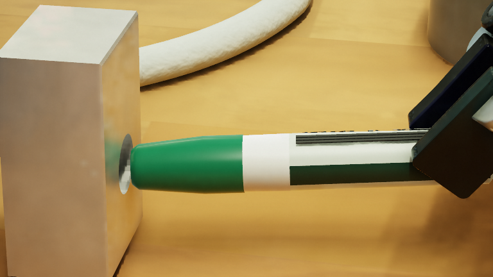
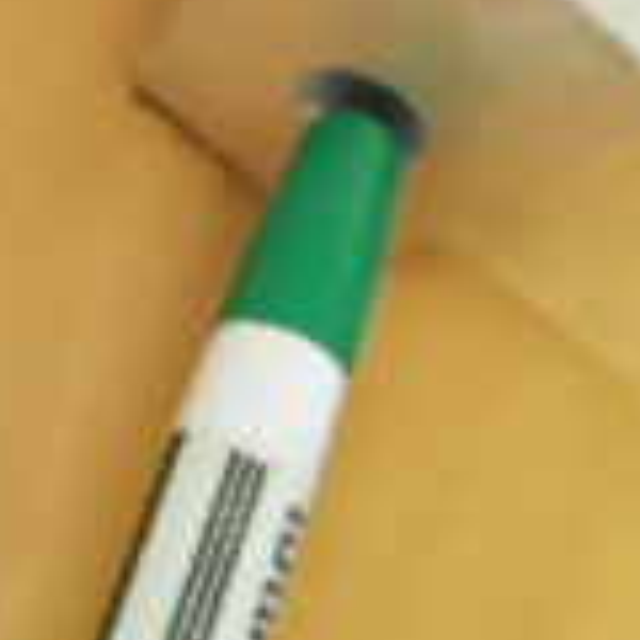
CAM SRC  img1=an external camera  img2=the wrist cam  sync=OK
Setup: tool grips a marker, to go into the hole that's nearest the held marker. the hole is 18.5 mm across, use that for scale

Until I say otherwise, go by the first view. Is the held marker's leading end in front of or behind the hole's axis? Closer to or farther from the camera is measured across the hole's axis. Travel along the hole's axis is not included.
behind

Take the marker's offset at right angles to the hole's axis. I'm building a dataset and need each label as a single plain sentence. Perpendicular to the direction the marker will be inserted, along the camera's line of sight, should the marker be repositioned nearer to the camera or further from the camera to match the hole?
It should be repositioned nearer to the camera.

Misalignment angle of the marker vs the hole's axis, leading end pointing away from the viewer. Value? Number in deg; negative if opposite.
-6

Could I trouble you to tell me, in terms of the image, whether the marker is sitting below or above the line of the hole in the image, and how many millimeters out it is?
Below, 1 mm

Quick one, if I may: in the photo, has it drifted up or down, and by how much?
Down, 1 mm

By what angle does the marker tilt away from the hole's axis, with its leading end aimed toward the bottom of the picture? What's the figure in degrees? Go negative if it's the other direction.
6

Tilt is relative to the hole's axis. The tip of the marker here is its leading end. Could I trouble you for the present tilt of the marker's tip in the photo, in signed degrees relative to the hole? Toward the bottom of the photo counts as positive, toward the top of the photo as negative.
+6°
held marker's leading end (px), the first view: [132, 167]
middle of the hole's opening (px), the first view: [126, 163]
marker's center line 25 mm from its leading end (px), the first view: [214, 165]
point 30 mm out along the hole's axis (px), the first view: [223, 171]
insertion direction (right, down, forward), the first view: [-0.99, -0.07, 0.15]
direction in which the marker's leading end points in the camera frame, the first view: [-1.00, 0.02, 0.05]
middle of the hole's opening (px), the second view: [360, 120]
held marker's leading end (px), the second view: [356, 138]
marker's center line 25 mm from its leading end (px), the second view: [296, 297]
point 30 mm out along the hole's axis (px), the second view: [256, 297]
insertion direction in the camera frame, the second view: [0.45, -0.74, 0.50]
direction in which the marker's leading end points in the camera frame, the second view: [0.32, -0.80, 0.50]
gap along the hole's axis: 2 mm
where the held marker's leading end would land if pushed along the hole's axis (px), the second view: [361, 128]
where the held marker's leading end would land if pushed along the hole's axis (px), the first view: [127, 166]

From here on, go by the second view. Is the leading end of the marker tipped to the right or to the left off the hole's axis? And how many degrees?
8 degrees left

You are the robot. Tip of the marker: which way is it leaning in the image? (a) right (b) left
b
